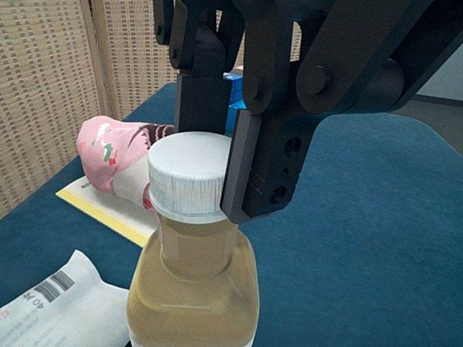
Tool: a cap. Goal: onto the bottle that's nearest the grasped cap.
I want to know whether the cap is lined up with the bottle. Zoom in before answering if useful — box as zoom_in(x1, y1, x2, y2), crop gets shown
zoom_in(120, 150, 280, 310)
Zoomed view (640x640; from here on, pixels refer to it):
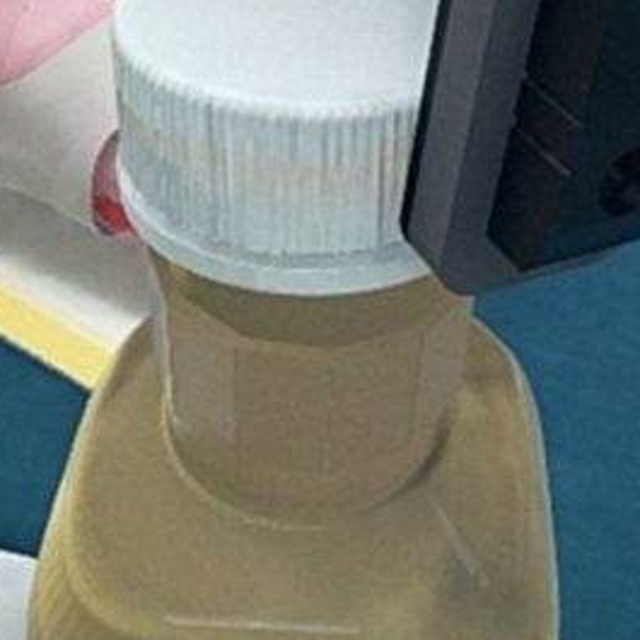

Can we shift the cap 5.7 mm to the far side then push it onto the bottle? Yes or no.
No. That move goes the wrong way. Tilt the cap's tail end 3 deg to the near side, pivoting on its bottom. Move the cap 5.7 mm to the near side. Then slide it straight on.

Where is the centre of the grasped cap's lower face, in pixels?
(316, 167)

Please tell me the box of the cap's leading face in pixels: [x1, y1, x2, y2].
[119, 70, 504, 296]

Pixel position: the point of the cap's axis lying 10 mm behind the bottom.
(317, 81)

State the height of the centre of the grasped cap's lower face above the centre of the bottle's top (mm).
3.7 mm

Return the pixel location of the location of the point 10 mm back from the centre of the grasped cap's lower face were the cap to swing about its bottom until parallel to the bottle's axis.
(319, 84)

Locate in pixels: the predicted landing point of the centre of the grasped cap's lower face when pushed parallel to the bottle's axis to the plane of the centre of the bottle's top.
(315, 195)

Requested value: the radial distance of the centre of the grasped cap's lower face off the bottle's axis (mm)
5.7 mm
